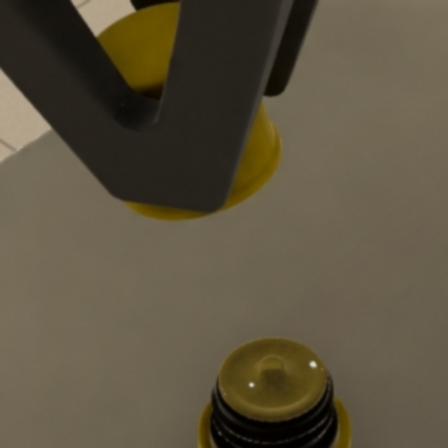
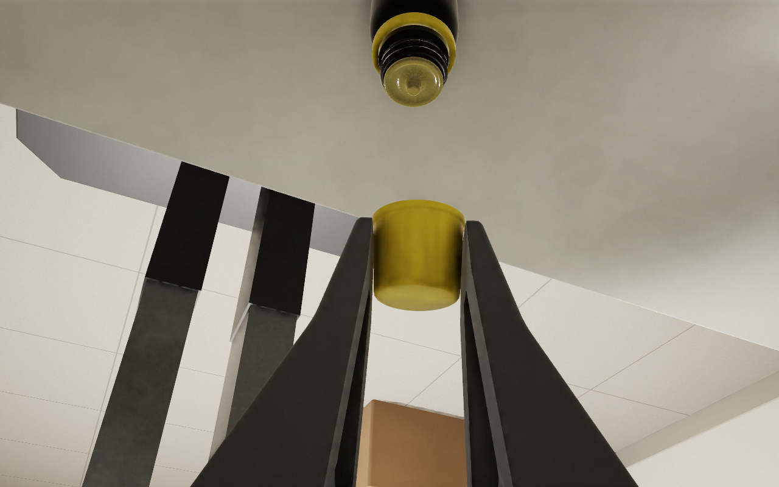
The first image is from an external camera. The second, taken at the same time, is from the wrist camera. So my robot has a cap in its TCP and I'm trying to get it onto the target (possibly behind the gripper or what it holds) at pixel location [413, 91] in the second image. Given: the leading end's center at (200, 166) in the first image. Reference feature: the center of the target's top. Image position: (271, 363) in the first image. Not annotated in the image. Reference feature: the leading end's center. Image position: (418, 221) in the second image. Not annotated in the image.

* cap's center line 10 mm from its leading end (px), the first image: (177, 103)
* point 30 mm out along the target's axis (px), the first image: (266, 210)
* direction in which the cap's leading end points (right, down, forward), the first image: [0.18, 0.70, 0.69]
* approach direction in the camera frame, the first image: [-0.06, 0.65, 0.75]
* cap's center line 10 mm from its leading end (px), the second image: (417, 260)
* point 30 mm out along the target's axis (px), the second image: (412, 175)
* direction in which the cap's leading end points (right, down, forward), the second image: [0.04, -0.91, 0.41]
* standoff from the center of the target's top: 37.0 mm
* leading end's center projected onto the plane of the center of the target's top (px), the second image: (418, 115)
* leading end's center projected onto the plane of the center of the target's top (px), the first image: (214, 358)
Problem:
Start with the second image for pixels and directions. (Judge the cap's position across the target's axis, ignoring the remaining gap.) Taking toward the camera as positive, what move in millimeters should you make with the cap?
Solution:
8.2 mm
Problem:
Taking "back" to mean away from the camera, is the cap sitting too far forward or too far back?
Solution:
too far back
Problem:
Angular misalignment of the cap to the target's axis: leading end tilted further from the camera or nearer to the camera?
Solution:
nearer
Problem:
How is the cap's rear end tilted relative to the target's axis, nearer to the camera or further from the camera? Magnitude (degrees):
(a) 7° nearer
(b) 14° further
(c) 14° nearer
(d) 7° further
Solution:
b
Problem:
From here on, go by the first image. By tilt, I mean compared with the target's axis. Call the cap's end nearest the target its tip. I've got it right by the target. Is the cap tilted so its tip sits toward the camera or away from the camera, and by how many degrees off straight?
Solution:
Tip toward the camera, 6°
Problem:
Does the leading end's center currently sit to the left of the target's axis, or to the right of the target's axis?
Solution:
left
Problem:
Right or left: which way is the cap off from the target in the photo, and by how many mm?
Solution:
Left, 8.2 mm
